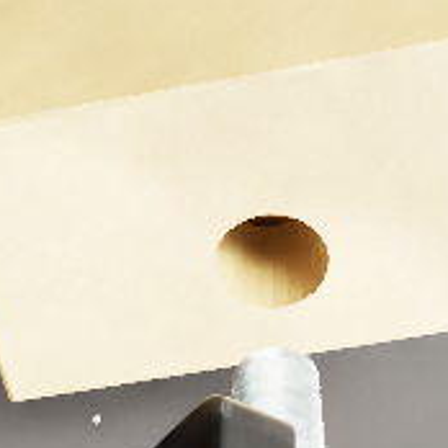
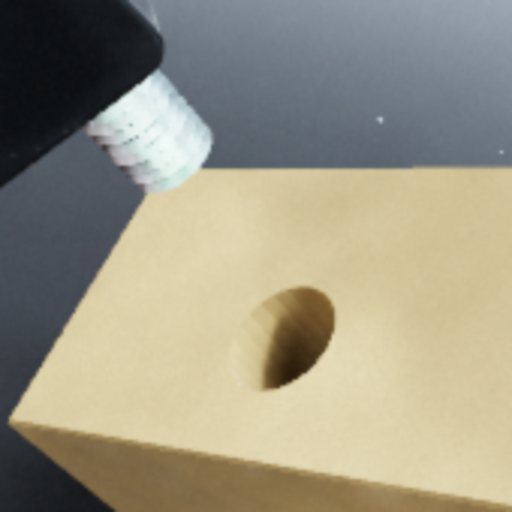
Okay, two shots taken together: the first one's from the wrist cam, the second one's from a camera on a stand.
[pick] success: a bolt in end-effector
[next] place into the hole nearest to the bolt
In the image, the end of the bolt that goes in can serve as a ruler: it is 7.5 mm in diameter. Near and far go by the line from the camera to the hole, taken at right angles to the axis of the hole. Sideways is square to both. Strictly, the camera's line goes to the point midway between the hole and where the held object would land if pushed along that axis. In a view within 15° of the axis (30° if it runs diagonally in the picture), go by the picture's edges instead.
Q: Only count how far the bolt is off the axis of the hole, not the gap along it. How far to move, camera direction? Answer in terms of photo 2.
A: 1.6 mm toward the camera.

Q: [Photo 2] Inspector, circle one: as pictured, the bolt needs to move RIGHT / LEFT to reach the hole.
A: Left

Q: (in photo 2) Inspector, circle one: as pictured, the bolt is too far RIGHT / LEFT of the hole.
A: Right
